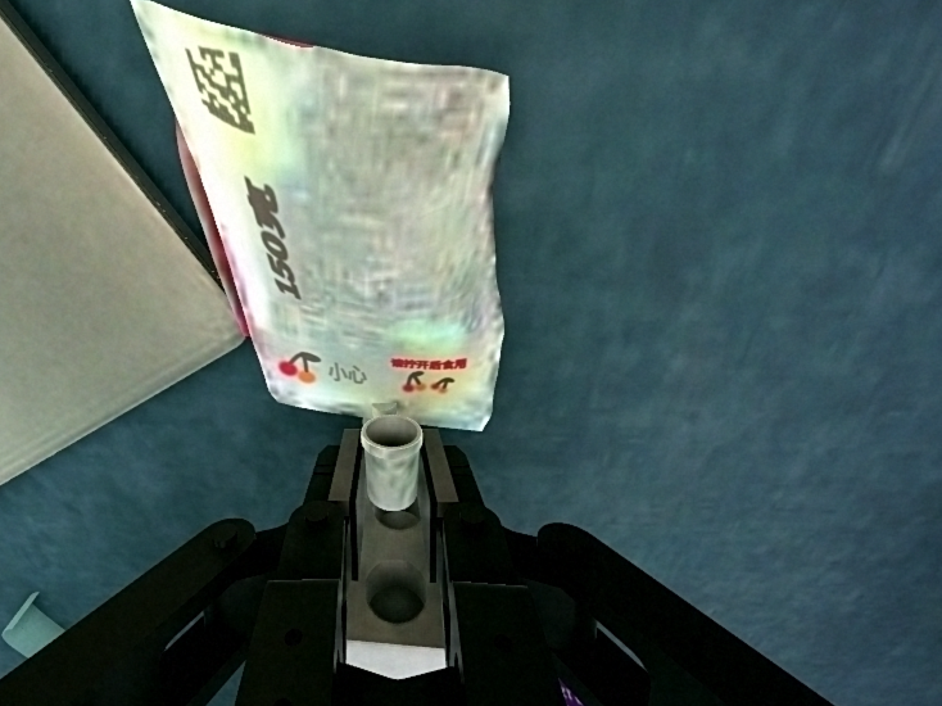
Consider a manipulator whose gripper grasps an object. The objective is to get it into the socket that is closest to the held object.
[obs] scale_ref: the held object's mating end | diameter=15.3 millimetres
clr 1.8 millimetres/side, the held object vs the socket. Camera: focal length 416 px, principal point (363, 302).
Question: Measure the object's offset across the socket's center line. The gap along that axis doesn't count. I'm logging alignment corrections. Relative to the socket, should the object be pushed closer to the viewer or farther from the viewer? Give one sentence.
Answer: It should be pushed closer to the viewer.

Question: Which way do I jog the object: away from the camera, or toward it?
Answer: toward

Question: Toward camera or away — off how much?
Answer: 9.0 mm away from the camera.

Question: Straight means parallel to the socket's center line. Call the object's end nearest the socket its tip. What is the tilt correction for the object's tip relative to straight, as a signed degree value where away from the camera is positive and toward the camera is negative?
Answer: +7°

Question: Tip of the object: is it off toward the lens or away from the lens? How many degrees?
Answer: Toward the lens, 7°
